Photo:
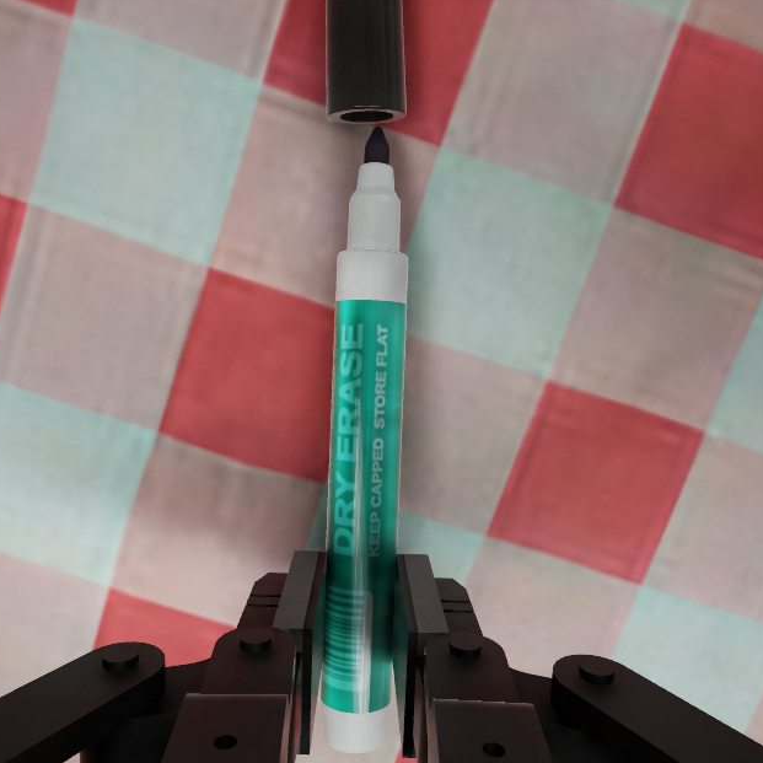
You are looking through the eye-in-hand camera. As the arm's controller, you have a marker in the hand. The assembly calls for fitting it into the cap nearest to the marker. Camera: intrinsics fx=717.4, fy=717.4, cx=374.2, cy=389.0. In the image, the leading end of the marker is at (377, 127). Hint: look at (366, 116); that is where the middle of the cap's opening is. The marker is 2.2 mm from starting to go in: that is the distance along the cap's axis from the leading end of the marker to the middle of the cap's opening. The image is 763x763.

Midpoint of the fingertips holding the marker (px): (359, 610)
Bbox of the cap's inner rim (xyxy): [340, 111, 393, 121]
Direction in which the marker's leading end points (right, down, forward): [0.04, -1.00, -0.02]
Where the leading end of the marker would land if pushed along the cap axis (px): (377, 116)
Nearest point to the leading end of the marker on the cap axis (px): (366, 127)
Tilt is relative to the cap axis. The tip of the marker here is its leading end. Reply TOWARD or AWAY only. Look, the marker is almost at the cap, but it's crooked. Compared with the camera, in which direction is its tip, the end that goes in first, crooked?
AWAY
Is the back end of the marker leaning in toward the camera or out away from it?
toward
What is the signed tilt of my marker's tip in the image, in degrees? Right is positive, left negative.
3°
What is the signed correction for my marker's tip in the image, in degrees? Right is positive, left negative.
-3°
